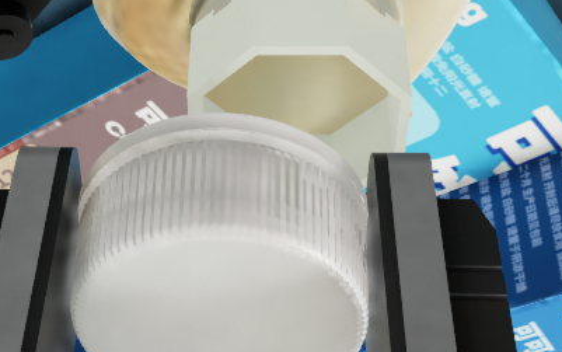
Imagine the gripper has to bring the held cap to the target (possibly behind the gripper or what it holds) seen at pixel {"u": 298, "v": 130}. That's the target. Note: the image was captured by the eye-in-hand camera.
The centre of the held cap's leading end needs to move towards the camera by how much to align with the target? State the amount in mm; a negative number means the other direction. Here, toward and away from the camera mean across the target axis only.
1.6

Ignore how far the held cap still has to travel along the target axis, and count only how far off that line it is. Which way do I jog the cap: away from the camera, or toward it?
toward

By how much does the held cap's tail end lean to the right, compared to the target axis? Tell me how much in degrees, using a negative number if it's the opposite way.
0

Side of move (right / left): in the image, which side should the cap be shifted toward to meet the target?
Right

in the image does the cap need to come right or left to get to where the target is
right
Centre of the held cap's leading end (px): (221, 216)
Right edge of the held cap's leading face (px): (368, 217)
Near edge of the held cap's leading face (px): (218, 110)
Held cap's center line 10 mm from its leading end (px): (219, 276)
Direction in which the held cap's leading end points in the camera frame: [0.09, -0.71, 0.69]
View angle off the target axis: 43 degrees
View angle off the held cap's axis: 48 degrees
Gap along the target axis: 14.2 mm
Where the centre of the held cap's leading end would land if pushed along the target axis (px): (224, 139)
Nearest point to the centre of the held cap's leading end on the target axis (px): (300, 207)
